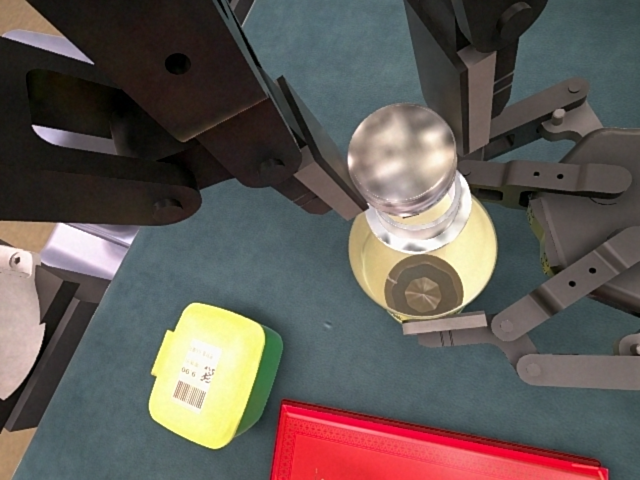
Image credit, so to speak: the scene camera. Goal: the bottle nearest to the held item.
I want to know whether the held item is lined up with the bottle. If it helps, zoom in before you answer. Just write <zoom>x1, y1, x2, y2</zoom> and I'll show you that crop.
<zoom>290, 100, 480, 290</zoom>
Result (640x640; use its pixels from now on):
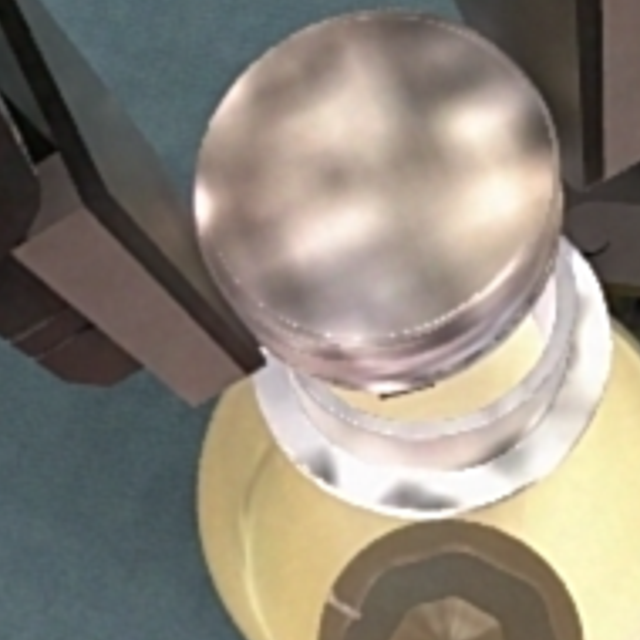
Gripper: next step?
Tilt the held item's top 2.9 deg right and 9.1 deg away from the camera, pivoting on its lower end. Shift the held item 2.2 mm right and 5.3 mm toward the camera. Then push it straight on.
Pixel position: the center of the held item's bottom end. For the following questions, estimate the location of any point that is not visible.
(383, 227)
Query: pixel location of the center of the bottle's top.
(420, 297)
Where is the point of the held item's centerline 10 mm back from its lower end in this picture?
(370, 188)
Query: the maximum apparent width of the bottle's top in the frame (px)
306 px
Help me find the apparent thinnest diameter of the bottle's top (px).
272 px
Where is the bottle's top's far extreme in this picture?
(402, 165)
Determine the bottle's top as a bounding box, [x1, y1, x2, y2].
[274, 163, 578, 440]
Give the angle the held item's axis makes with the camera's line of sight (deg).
17.8 deg
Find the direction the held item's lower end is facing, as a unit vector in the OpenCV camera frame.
[0.31, 0.11, 0.95]
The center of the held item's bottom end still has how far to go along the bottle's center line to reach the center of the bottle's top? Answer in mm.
3.4 mm
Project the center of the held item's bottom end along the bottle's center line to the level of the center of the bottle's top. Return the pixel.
(386, 244)
